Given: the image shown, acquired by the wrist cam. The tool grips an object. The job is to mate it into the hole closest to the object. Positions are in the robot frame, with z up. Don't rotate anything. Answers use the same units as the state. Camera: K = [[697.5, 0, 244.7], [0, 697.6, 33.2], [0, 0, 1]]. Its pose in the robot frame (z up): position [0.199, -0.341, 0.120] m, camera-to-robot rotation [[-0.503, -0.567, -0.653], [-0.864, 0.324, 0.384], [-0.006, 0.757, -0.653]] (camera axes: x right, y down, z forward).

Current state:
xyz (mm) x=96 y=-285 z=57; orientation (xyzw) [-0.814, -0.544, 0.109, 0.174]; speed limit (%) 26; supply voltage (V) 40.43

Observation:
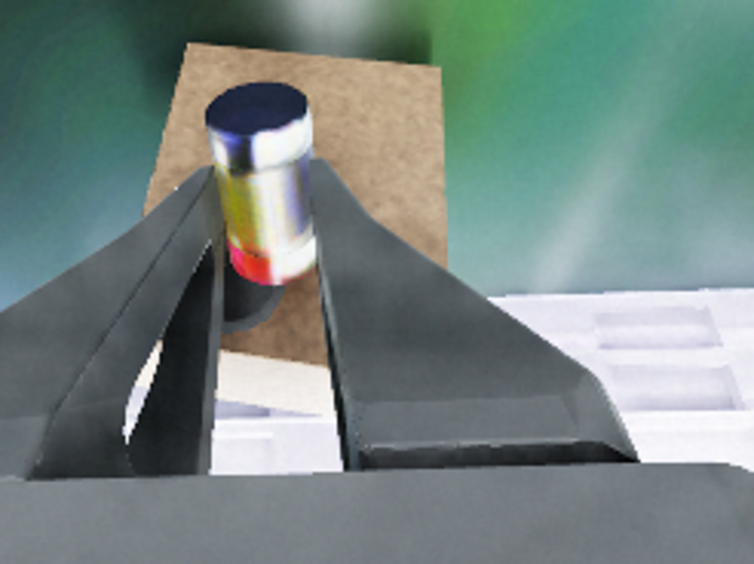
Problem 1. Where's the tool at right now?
x=96 y=-285 z=57

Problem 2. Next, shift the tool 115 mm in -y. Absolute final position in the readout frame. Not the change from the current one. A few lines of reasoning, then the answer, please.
Now at x=96 y=-285 z=57
Move by x=0 y=-115 z=0
x: 96 + 0 = 96
y: -285 - 115 = -400
z: 57 + 0 = 57
Answer: x=96 y=-400 z=57

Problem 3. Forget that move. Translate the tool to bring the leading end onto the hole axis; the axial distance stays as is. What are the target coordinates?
x=101 y=-276 z=58

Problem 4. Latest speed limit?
26%
